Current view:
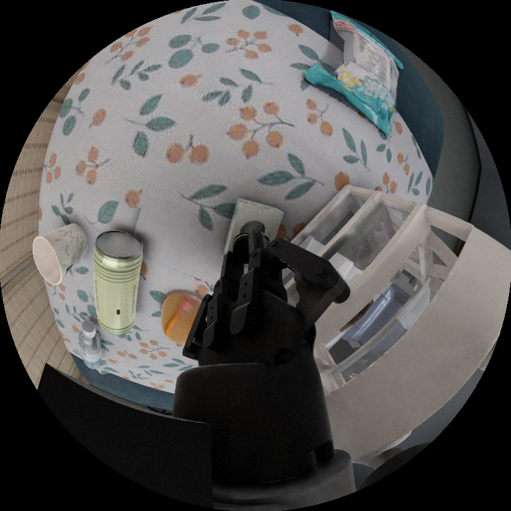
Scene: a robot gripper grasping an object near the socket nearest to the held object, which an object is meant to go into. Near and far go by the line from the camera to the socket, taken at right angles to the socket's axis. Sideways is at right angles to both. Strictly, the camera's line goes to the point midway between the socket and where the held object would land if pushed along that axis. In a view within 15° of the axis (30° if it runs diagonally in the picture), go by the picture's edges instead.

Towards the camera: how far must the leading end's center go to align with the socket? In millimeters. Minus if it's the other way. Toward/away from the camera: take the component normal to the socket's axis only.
1.9
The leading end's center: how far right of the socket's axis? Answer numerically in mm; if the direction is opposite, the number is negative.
-14.0
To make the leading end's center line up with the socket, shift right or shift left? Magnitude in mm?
Right, 14.0 mm
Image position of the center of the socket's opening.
[253, 234]
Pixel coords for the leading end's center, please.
[244, 244]
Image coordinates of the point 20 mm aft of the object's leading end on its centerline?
[246, 251]
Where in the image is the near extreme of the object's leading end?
[239, 233]
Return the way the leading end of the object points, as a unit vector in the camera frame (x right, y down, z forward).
[-0.19, -0.42, 0.89]
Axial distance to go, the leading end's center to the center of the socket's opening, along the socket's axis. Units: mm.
Can't tell exactly from this far: probably 0 to 15 mm. A closer look would help.
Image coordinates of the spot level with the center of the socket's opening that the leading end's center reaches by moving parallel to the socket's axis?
[243, 240]
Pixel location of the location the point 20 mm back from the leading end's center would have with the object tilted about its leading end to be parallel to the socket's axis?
[246, 251]
